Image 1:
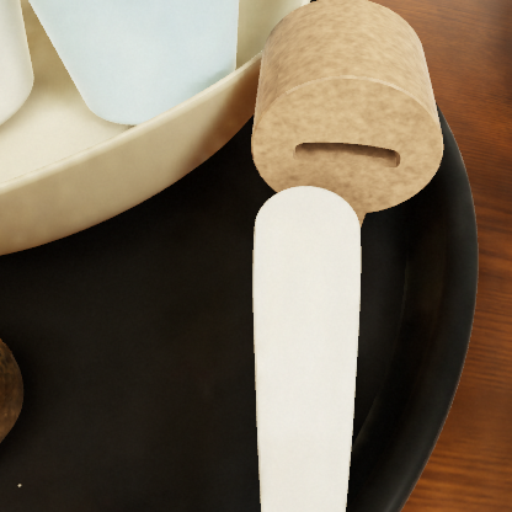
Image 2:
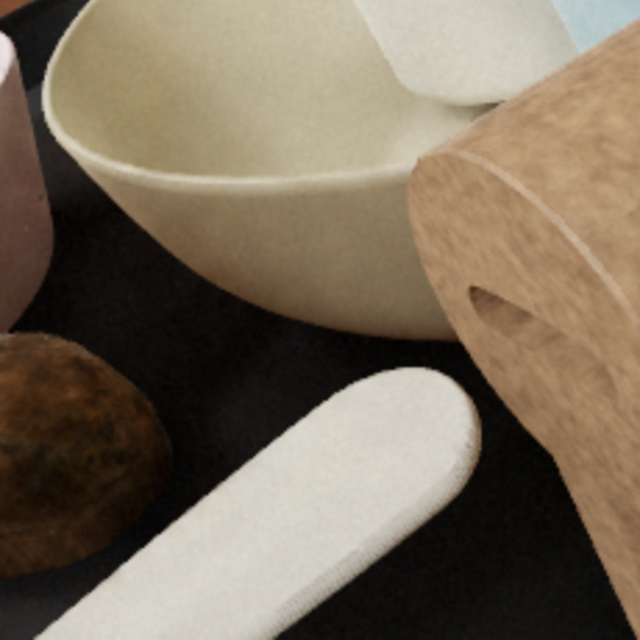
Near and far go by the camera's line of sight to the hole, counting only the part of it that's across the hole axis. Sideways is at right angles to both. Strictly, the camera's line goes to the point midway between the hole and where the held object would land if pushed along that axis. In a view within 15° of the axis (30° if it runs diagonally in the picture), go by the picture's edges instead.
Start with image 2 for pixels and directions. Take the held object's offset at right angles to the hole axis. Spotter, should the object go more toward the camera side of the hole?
Yes

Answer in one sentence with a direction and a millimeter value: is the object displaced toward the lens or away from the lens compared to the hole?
It is displaced 9.9 mm away from the lens.

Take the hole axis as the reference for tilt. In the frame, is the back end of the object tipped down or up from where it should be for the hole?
down

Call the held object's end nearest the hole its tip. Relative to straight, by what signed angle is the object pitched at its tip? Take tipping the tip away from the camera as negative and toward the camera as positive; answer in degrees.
+3°
